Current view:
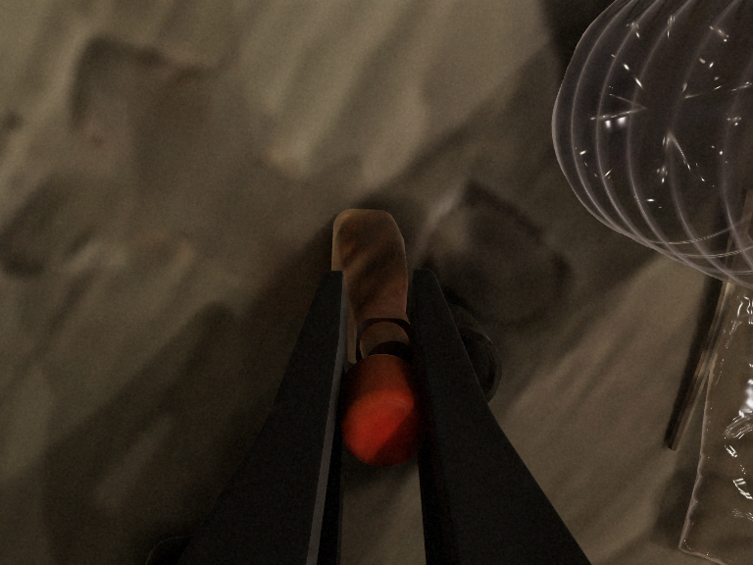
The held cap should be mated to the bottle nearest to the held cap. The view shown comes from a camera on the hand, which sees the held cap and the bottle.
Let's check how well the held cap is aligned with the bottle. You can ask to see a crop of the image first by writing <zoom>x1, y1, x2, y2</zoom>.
<zoom>270, 300, 440, 470</zoom>
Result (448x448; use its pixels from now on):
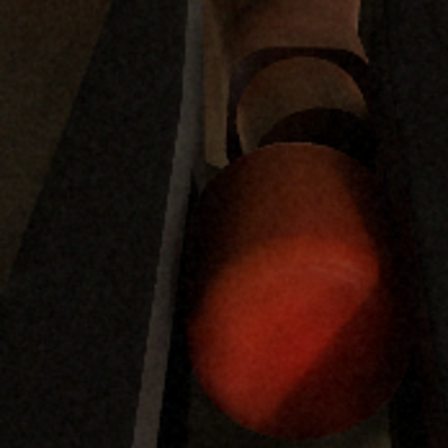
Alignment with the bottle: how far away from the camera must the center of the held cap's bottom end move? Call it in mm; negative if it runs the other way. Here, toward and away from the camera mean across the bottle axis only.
3
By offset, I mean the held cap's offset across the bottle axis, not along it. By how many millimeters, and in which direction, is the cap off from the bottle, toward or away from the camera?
3 mm toward the camera
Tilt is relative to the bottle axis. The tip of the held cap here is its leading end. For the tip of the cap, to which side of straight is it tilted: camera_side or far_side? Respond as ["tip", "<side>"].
["tip", "far_side"]
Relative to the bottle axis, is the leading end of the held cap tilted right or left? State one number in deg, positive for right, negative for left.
5
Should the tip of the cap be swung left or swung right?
It should be swung left.
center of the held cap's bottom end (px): (293, 233)
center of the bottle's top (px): (318, 172)
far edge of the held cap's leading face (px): (321, 325)
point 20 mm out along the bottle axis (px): (368, 322)
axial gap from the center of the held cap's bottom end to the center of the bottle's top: 13 mm
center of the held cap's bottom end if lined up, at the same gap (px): (348, 263)
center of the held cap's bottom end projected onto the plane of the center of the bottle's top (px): (268, 144)
